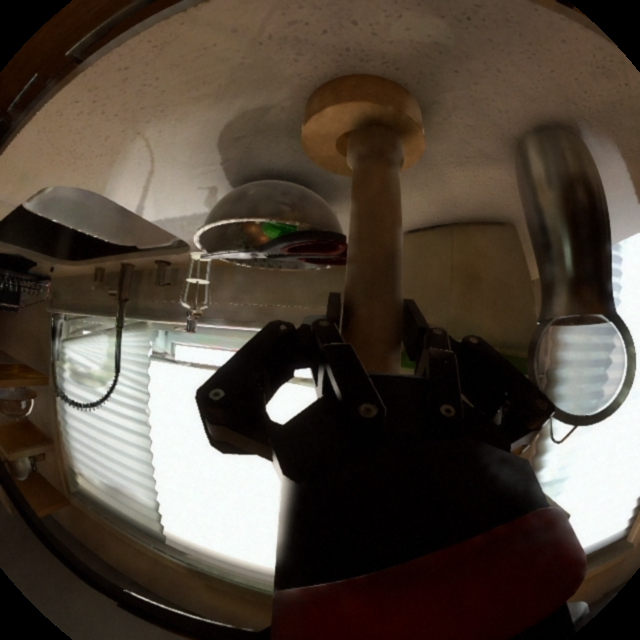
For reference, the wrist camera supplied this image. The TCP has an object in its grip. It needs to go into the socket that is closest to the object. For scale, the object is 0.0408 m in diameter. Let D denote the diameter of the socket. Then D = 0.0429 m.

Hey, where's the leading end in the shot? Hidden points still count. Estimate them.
(375, 142)

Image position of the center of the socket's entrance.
(363, 146)

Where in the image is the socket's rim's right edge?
(390, 147)

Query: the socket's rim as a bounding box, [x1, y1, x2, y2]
[335, 128, 390, 161]

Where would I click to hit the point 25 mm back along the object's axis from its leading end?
(375, 168)

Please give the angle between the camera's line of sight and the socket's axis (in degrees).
49.7

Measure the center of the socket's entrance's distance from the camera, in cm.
23.2 cm

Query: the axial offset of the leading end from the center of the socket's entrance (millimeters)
6

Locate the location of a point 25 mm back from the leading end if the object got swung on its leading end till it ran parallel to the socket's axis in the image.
(375, 168)

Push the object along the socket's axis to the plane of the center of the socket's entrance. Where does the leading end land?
(374, 137)

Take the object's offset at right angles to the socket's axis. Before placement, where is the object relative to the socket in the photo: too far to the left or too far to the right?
It's too far to the right.

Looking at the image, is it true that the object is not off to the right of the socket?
No

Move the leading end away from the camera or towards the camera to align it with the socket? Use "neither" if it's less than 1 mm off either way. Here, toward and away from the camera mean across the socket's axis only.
away
